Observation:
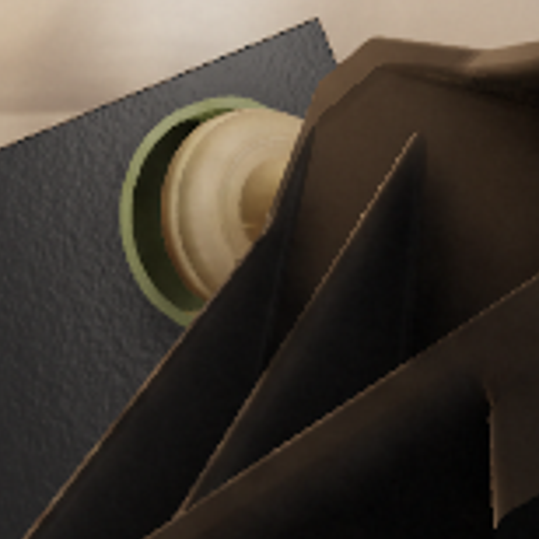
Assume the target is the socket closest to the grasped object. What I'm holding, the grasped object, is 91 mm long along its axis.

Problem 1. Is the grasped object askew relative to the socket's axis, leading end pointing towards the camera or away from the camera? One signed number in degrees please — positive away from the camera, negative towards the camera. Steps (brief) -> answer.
Leading end at (246,210)
10 mm back along its center line: (275,209)
If it were straight, that would be at (265,210)
The difference has a component of 10.4 px away from the camera
At about 6.38 px/mm, that's 10.4 / 6.38 = 1.6 mm
Its rear end leans asin(1.6 / 10) = 9° that way, so its leading end points towards the camera
Answer: -9
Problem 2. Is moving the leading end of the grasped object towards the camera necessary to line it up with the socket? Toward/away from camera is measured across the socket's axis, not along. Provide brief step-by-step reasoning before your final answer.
Leading end at (246,210), socket at (229,213)
Gap along the axis ≈ 4.4 mm
Pushed straight in, it lands at (239,211)
Its miss has a component of 9.5 px away from the camera
Scale that way ≈ 6.01 px/mm
Offset = 9.5 / 6.01 = 1.6 mm
Answer: yes
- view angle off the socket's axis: 15 deg
